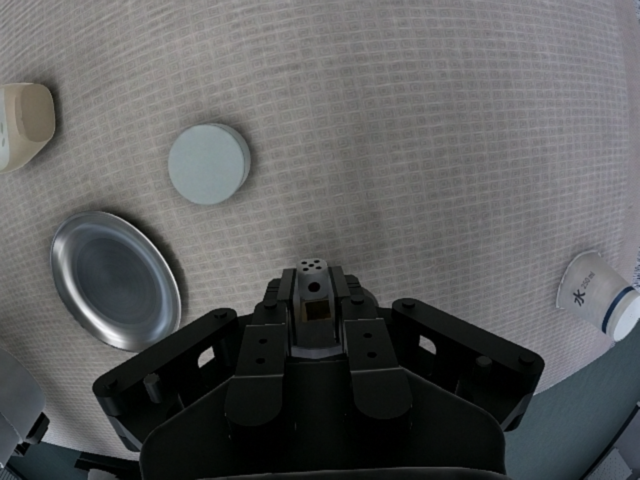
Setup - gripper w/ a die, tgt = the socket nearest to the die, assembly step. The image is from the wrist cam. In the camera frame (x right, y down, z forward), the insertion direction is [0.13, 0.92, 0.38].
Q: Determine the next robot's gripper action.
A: Tilt the die's back end 4.6° to the left and 3.7° away from the viewer, pivoting on its leading end. Roll it 6.3° clockwise, as seen from its back end. Move the die 2.7 mm to the right and 3.3 mm away from the viewer. Then push it straight in.

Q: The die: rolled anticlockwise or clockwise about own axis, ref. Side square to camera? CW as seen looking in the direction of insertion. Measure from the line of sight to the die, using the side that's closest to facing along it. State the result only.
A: Anticlockwise
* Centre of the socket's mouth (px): [320, 309]
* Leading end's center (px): [313, 291]
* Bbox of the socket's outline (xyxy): [304, 298, 338, 321]
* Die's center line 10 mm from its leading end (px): [312, 276]
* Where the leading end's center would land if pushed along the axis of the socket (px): [316, 313]
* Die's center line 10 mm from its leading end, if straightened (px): [310, 275]
